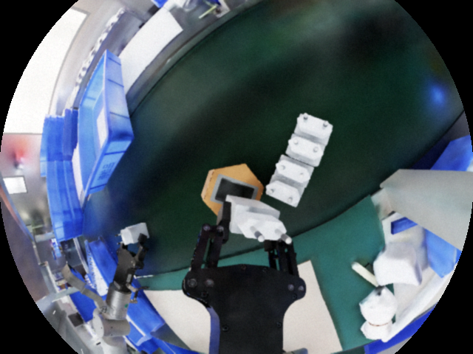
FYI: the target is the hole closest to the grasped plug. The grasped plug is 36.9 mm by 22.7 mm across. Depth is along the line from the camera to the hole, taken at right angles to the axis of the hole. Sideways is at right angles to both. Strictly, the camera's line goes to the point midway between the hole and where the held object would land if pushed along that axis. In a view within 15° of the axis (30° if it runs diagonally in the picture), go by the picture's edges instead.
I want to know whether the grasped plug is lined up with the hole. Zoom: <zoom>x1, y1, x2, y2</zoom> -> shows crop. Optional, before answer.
<zoom>200, 150, 330, 280</zoom>
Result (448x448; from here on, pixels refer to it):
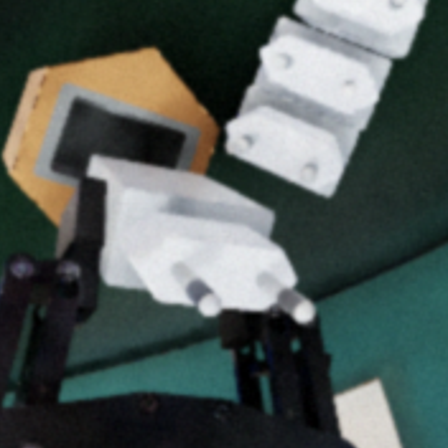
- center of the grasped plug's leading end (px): (142, 200)
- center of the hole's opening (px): (120, 151)
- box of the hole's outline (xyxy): [48, 94, 187, 205]
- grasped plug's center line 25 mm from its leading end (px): (164, 221)
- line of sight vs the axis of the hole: 16°
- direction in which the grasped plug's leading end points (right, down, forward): [-0.21, -0.04, 0.98]
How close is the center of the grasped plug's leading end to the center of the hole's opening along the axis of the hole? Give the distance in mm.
Unclear at this size: roughly 0 to 13 mm. A closer look would settle it.
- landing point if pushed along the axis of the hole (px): (138, 198)
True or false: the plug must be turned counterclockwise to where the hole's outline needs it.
False
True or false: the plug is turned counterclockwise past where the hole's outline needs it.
True
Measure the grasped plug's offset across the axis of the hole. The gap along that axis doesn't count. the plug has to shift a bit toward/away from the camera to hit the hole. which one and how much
toward, 12.6 mm
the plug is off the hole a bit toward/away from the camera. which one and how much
away, 12.6 mm
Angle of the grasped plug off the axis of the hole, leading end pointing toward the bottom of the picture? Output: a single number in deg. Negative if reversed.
-3
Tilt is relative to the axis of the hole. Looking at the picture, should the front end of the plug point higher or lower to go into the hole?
lower
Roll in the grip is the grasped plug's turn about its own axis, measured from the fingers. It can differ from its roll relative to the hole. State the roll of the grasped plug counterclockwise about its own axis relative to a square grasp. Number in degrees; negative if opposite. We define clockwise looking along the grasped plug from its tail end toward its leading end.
+4
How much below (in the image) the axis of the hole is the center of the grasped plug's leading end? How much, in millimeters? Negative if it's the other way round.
+9.8
